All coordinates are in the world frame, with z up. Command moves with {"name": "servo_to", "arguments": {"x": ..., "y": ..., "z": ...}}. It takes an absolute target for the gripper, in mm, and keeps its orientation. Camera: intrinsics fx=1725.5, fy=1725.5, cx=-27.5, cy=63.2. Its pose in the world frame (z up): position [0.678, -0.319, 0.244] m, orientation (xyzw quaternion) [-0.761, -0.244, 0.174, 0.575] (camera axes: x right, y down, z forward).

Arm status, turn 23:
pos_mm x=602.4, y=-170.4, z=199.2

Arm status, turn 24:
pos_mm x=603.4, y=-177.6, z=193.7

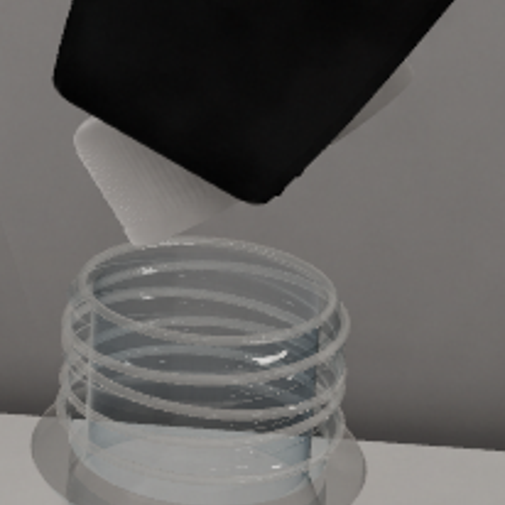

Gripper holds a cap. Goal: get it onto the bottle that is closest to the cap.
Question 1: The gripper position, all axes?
x=603.4, y=-177.6, z=193.7

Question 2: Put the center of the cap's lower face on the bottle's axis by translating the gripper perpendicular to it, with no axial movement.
{"name": "servo_to", "arguments": {"x": 601.0, "y": -185.1, "z": 193.7}}
